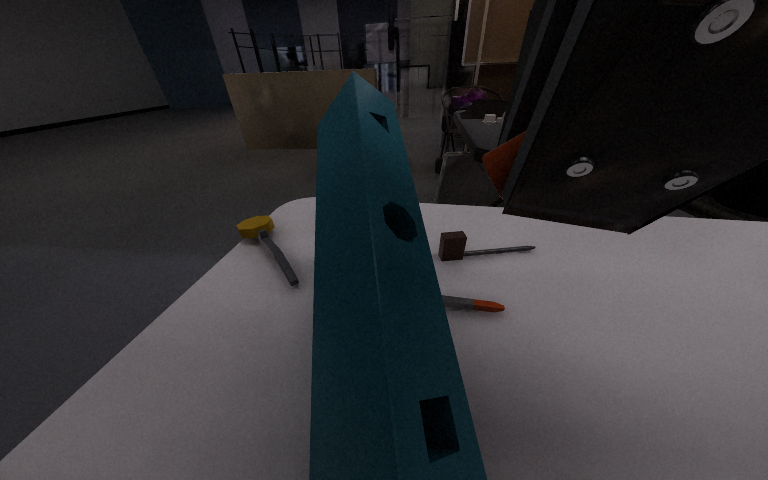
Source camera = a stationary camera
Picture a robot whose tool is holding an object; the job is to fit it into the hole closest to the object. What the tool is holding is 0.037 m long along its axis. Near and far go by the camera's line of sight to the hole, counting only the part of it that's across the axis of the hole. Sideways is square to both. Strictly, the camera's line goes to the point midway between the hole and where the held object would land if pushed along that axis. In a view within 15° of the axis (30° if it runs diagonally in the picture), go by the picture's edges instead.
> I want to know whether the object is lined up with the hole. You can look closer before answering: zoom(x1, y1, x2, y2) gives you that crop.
zoom(340, 130, 550, 340)
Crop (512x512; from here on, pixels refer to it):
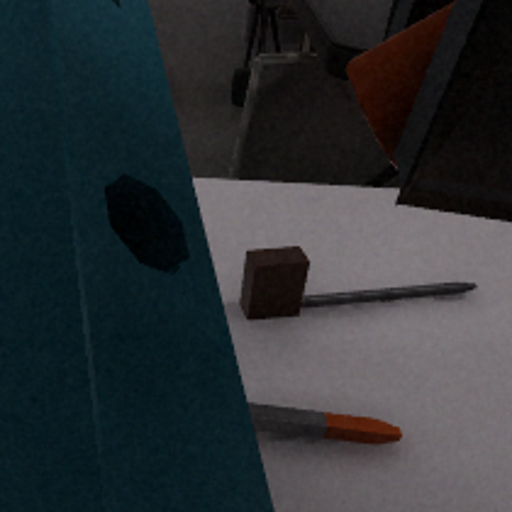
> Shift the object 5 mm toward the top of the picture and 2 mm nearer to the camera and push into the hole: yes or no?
No. Tilt the object's rear end 8 degrees toward the top of the picture and 6 degrees nearer to the camera, pivoting on its leading end. Then make that move, and push it straight in.
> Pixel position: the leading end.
(371, 116)
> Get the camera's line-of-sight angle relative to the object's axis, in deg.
85 degrees
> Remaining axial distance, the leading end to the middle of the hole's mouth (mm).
29 mm
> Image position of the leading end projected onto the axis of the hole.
(340, 80)
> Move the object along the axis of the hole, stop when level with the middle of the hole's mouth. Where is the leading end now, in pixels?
(176, 248)
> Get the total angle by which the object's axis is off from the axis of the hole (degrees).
10 degrees
